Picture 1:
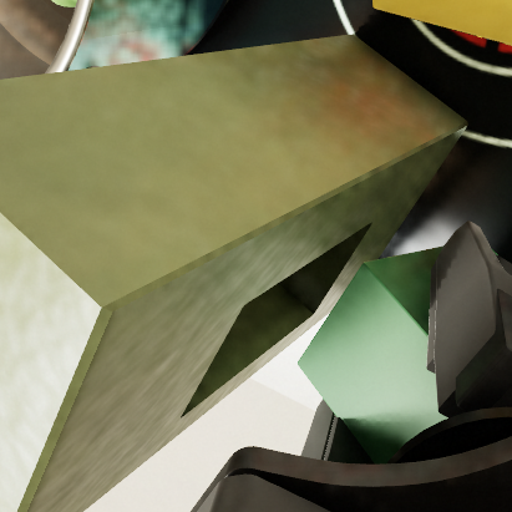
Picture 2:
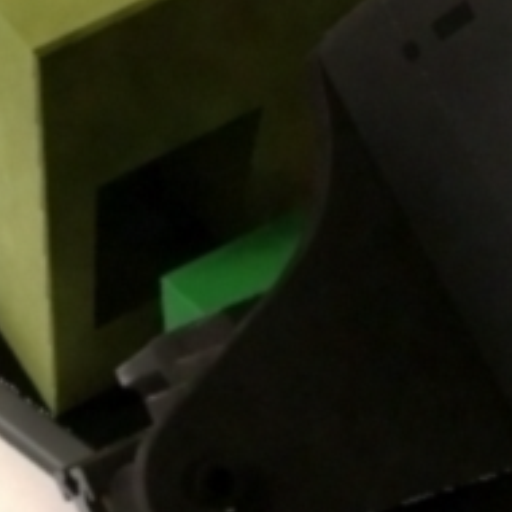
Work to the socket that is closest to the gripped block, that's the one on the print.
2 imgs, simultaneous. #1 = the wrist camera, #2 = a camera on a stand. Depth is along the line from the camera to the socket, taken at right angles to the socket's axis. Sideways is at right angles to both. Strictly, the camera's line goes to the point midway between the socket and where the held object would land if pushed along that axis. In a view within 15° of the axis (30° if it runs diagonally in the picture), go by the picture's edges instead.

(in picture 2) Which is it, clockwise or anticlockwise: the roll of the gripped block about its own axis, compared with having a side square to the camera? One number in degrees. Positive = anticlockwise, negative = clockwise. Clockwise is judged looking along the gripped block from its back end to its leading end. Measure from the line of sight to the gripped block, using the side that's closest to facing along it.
-30

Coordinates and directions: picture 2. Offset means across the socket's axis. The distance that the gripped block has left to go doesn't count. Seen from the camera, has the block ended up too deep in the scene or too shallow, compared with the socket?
Too deep

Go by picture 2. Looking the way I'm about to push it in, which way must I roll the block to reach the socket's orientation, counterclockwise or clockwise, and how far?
Counterclockwise, 3°.

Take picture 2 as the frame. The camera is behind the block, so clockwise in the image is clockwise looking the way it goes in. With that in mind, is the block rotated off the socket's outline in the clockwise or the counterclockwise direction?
It's rotated off in the clockwise direction.

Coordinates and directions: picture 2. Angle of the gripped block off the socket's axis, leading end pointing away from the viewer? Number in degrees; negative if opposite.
14

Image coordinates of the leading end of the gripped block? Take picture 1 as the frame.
(395, 295)

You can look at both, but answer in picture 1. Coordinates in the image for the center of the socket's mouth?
(285, 310)

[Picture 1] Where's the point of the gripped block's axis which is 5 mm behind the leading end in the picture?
(411, 313)

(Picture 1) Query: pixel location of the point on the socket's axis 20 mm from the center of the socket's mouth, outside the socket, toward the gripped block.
(370, 385)

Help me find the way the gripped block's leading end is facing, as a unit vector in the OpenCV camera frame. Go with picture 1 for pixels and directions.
[-0.63, -0.65, 0.42]

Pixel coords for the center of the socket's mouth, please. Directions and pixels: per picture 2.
(171, 227)

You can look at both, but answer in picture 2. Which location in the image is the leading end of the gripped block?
(231, 328)

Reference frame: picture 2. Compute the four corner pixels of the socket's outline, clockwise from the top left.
(96, 188), (263, 104), (230, 258), (94, 330)

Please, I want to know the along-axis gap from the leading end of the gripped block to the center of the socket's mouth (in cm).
1.21

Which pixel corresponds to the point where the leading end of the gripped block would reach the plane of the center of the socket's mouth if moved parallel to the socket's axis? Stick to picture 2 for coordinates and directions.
(188, 275)

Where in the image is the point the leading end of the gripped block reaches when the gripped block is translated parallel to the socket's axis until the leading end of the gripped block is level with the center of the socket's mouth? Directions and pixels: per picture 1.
(348, 256)
